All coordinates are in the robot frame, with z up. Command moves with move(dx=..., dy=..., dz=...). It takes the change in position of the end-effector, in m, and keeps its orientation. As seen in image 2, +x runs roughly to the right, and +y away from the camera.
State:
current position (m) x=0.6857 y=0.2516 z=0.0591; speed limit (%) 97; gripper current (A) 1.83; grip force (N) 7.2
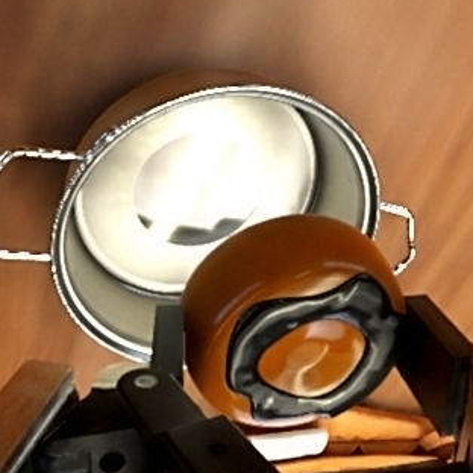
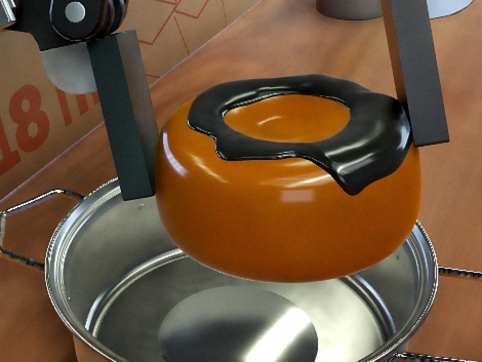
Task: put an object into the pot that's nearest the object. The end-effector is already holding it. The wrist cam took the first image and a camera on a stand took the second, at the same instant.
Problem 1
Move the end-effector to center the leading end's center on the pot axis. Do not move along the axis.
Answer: move(dx=-0.0113, dy=0.0097, dz=0.0000)
